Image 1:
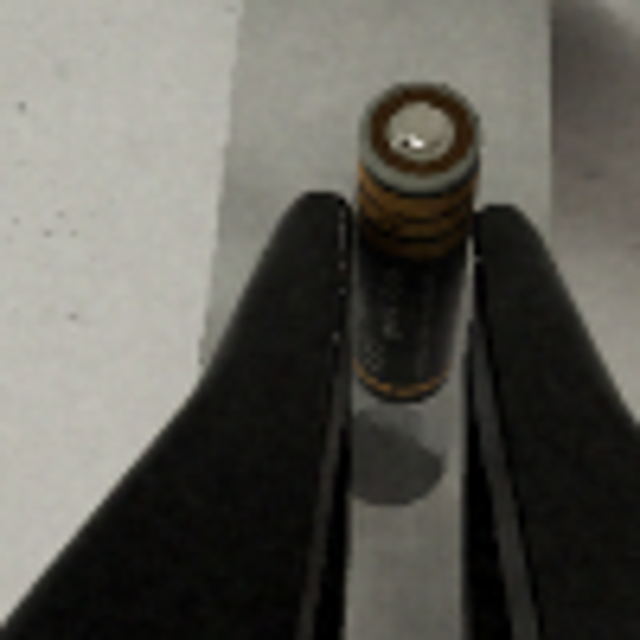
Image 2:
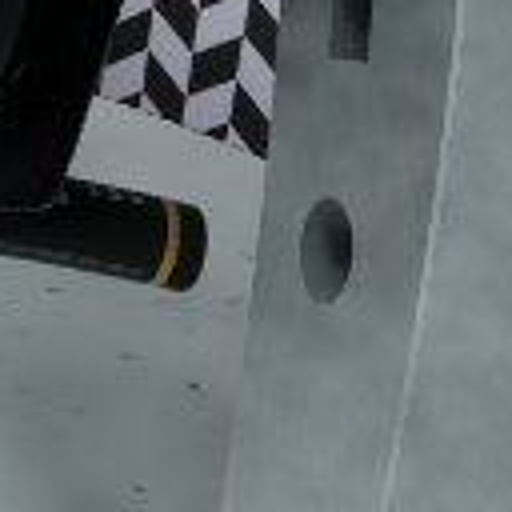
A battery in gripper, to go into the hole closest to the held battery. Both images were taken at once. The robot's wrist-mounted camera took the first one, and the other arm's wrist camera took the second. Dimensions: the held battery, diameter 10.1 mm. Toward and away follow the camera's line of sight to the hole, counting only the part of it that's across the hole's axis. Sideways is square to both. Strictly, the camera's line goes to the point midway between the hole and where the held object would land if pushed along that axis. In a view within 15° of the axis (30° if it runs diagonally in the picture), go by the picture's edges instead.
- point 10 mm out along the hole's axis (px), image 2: x=238, y=234
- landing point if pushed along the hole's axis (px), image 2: x=318, y=272
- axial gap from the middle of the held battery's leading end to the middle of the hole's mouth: 14.1 mm
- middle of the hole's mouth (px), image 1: x=388, y=455
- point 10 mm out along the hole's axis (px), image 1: x=390, y=408
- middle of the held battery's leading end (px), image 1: x=401, y=364
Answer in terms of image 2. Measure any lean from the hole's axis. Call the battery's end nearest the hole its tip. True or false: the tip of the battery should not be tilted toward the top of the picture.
False
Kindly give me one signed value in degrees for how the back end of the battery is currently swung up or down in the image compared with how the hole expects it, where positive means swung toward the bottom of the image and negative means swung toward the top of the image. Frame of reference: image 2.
-5.1°
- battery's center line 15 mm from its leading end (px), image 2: x=55, y=220
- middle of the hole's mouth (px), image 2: x=325, y=250
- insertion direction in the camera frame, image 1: [-0.07, 0.69, 0.72]
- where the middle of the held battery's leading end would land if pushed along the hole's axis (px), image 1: x=397, y=433
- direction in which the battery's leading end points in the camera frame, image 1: [-0.09, 0.62, 0.78]
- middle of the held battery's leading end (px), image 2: x=195, y=251
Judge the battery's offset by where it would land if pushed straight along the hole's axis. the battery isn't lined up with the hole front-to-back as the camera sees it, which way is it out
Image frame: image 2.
back, away from the camera
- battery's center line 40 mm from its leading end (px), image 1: x=419, y=148
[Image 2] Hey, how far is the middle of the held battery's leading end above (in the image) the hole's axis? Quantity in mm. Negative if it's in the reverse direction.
-2.6
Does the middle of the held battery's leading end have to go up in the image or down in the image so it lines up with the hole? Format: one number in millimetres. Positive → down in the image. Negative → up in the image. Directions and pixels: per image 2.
-2.6
